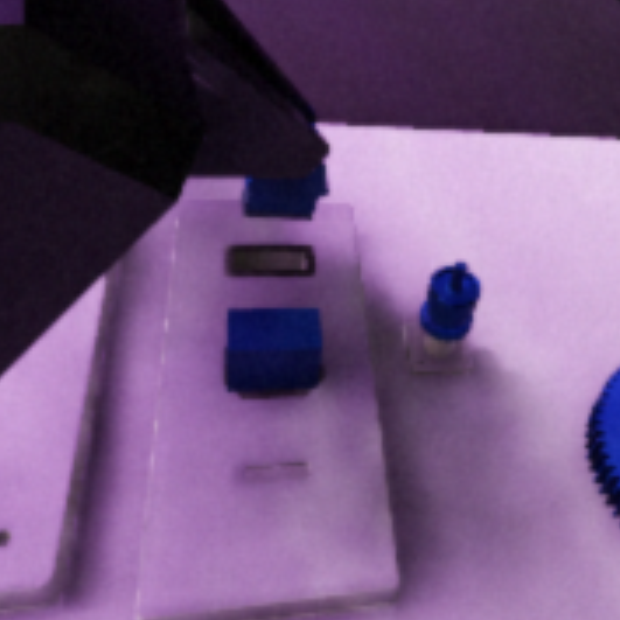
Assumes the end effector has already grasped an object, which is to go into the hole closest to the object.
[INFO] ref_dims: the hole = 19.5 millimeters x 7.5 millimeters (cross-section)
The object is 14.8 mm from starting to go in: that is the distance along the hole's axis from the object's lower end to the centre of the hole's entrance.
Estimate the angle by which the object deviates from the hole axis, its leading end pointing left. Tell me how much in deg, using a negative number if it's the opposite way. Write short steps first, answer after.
Leading end at x=276, y=210
10 mm back along its center line: x=284, y=181
If it were straight, that would be at x=277, y=182
The difference has a component of 7.6 px right
At about 3.98 px/mm, that's 7.6 / 3.98 = 1.9 mm
Its tail end leans asin(1.9 / 10) = 11° that way, so its leading end points left
Final answer: 11
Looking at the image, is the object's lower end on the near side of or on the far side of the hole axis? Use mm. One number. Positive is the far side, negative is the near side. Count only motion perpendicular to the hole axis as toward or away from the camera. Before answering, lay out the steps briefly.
Leading end at x=276, y=210, hole at x=269, y=260
Gap along the axis ≈ 14.8 mm
Pushed straight in, it lands at x=274, y=248
Its miss has a component of 11.7 px to the far side
Scale that way ≈ 2.59 px/mm
Offset = 11.7 / 2.59 = 4.5 mm
Final answer: 4.5
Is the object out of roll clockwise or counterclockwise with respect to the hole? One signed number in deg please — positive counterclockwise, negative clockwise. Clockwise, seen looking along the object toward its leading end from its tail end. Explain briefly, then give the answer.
Across its leading end, its midline runs from x=241, y=208 to x=309, y=212
Matched to the hole, that would run from x=241, y=204 to x=310, y=215
So it's rolled about 9° counterclockwise
Final answer: 9
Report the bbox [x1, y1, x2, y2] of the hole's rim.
[232, 250, 306, 270]
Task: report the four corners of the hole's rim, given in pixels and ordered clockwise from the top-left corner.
x=233, y=250, x=305, y=250, x=306, y=270, x=232, y=270
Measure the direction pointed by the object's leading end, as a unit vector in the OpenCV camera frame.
[-0.38, 0.73, 0.57]
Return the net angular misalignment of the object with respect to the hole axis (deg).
12
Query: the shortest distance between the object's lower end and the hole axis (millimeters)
4.7
